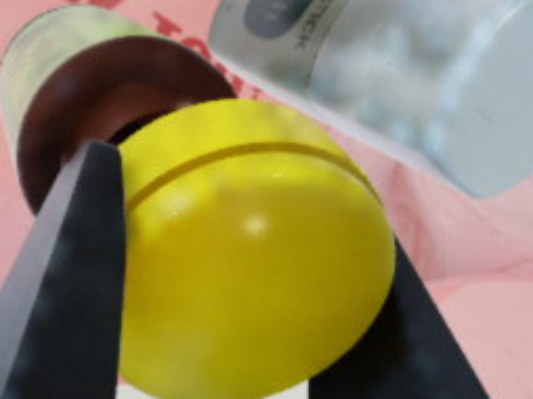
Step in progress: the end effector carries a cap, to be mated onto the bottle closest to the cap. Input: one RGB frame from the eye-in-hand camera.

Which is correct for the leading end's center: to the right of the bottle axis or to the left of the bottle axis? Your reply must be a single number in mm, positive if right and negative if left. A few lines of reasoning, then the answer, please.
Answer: Leading end at [213, 223], bottle at [170, 196]
Gap along the axis ≈ 26.3 mm
Pushed straight on, it lands at [163, 166]
Its miss has a component of 8.3 px left
Scale that way ≈ 5.57 px/mm
Offset = 8.3 / 5.57 = 1.5 mm
=> -1.5

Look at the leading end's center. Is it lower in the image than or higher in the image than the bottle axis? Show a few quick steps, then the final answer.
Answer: Leading end at [213, 223], bottle at [170, 196]
Gap along the axis ≈ 26.3 mm
Pushed straight on, it lands at [163, 166]
Its miss has a component of 29.8 px toward the top of the picture
Scale that way ≈ 5.51 px/mm
Offset = 29.8 / 5.51 = 5.4 mm
=> higher

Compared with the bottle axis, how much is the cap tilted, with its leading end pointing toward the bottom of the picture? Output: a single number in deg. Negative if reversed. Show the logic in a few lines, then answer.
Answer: Leading end at [213, 223]
10 mm back along its center line: [237, 274]
If it were straight, that would be at [240, 253]
The difference has a component of 21.9 px toward the bottom of the picture
At about 7.44 px/mm, that's 21.9 / 7.44 = 2.9 mm
Its rear end leans asin(2.9 / 10) = 17° that way, so its leading end points toward the top of the picture
=> -17
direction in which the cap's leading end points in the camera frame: [-0.19, -0.46, 0.87]
